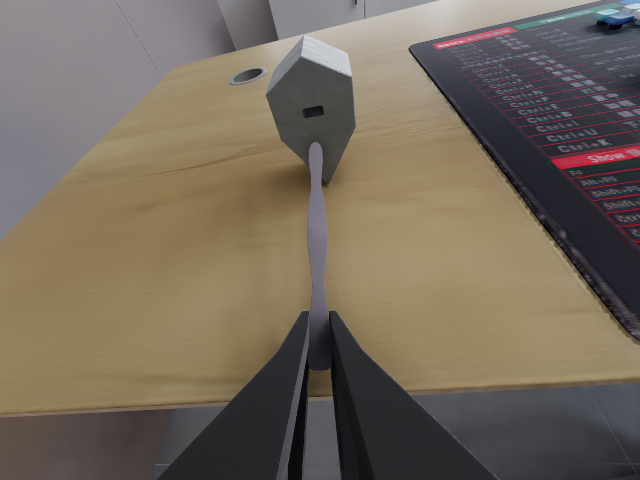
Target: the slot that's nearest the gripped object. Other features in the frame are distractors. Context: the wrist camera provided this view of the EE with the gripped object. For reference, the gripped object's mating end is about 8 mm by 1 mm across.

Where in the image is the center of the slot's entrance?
[313, 111]

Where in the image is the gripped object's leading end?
[315, 142]

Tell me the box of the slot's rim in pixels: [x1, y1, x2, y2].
[301, 104, 324, 118]

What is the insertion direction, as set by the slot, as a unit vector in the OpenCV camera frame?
[0.01, -0.79, 0.61]

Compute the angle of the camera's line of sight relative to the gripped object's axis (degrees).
42 degrees

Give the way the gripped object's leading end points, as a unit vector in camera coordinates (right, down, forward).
[-0.02, -0.90, 0.44]

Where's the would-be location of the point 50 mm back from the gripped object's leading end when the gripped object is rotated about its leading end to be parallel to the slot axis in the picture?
[313, 200]

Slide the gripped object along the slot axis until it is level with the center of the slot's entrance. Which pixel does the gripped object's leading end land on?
[315, 126]

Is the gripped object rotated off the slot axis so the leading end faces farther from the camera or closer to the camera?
closer

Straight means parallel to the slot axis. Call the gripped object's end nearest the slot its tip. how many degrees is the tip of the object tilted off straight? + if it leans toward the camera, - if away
+11°

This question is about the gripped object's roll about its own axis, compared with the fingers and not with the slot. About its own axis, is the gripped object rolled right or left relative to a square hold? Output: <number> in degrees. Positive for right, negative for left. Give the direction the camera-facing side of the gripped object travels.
-2

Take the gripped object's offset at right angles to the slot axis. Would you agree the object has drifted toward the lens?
No

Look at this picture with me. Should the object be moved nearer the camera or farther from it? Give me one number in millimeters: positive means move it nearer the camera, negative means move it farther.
+8.8 mm
